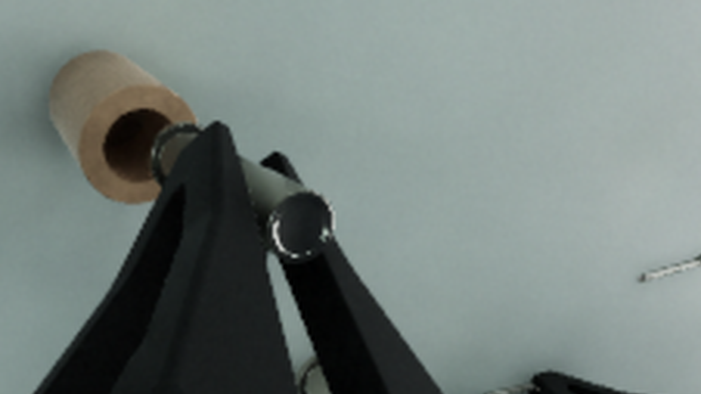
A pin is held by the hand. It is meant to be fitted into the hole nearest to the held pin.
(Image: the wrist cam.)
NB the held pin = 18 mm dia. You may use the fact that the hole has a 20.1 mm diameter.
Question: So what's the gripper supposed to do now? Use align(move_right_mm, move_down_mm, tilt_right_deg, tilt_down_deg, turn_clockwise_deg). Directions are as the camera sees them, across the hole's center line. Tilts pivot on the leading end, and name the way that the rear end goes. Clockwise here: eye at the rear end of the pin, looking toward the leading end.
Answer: align(-6.8, 0.3, 0, 7, 0)
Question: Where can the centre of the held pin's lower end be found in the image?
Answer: (182, 156)
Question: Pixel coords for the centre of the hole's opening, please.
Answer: (141, 146)
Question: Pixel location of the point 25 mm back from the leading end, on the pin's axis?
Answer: (219, 178)
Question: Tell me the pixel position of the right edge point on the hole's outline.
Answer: (178, 141)
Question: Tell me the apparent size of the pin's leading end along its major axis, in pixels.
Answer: 73
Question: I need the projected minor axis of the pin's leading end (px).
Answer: 67
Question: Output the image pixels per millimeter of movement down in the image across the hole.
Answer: 3.7
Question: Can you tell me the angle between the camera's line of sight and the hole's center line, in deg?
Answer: 23
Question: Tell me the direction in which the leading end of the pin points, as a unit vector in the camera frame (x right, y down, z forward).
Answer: [-0.38, -0.18, 0.91]
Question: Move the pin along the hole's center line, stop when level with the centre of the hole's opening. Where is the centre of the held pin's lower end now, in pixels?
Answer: (166, 142)
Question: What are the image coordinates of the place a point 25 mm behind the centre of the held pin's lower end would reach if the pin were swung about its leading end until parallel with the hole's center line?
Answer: (218, 192)
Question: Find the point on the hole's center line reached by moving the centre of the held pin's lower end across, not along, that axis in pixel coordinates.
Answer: (155, 161)
